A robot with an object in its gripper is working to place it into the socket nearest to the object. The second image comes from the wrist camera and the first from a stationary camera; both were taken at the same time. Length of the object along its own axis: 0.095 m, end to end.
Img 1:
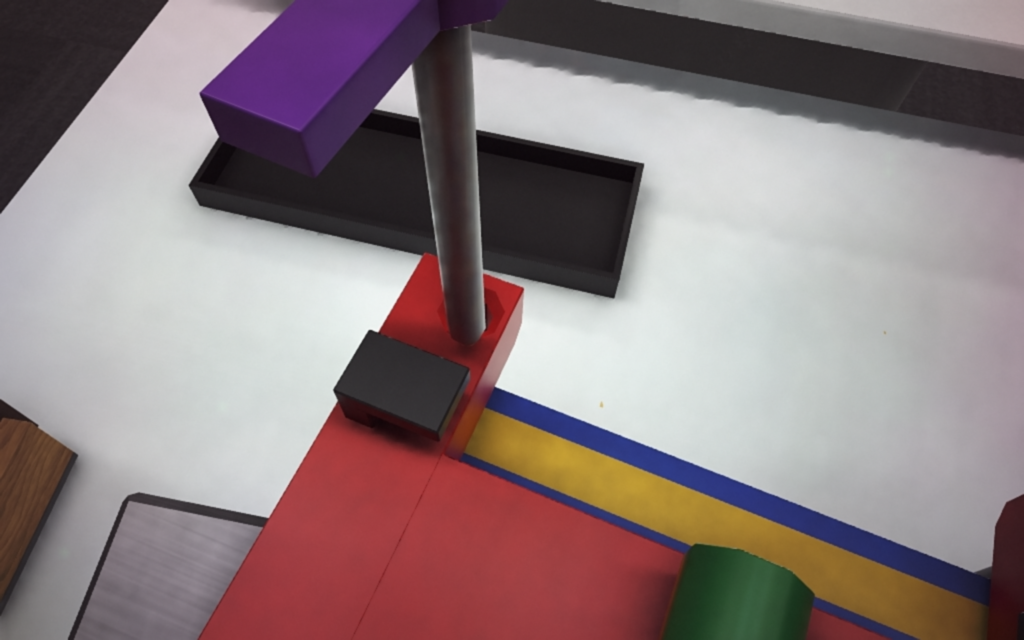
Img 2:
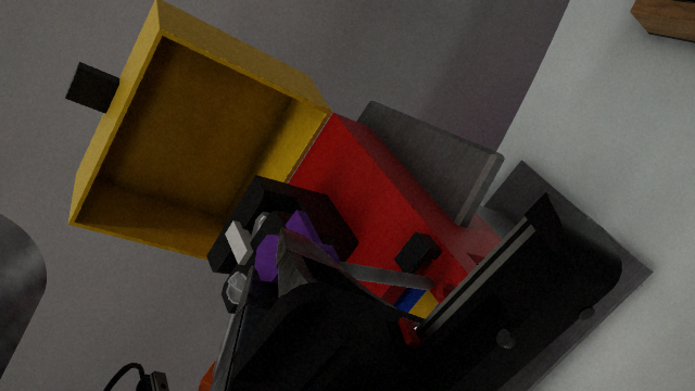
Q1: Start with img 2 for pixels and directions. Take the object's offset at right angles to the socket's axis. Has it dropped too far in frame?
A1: No
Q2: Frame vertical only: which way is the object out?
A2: Toward the top
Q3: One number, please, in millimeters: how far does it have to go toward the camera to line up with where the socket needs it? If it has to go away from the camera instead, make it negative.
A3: +7 mm
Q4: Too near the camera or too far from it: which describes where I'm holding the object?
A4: Too far from it.
